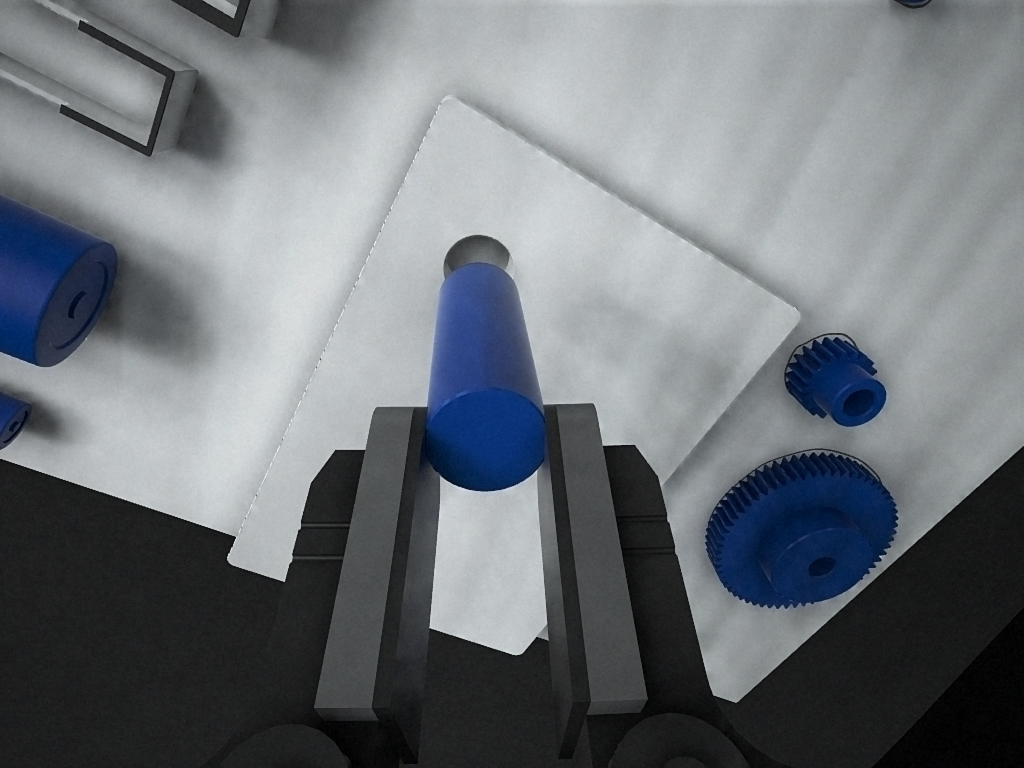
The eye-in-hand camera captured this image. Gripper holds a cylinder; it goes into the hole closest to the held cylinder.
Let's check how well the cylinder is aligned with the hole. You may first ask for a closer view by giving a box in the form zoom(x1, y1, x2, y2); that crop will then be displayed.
zoom(280, 170, 670, 560)
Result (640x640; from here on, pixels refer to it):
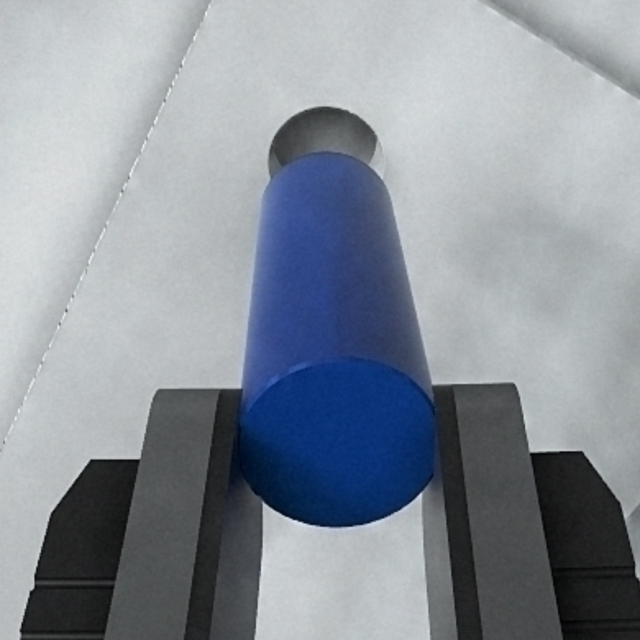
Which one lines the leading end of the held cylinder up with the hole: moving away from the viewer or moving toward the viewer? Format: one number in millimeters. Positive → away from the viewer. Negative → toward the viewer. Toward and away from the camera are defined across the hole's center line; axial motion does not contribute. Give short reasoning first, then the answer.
Leading end at (326, 214), hole at (326, 164)
Gap along the axis ≈ 29.5 mm
Pushed straight in, it lands at (321, 142)
Its miss has a component of 21.4 px toward the viewer
Scale that way ≈ 6.61 px/mm
Offset = 21.4 / 6.61 = 3.2 mm
Answer: +3.2
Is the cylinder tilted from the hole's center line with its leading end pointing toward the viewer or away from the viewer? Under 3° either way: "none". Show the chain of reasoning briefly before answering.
Leading end at (326, 214)
30 mm back along its center line: (333, 332)
If it were straight, that would be at (334, 329)
The difference has a component of 2.7 px away from the viewer
At about 9.46 px/mm, that's 2.7 / 9.46 = 0.3 mm
Its rear end leans asin(0.3 / 30) = 1° that way, so its leading end points toward the viewer
Answer: none
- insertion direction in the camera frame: [-0.07, -0.48, 0.87]
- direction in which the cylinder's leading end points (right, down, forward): [-0.07, -0.49, 0.87]
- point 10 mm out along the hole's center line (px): (328, 186)
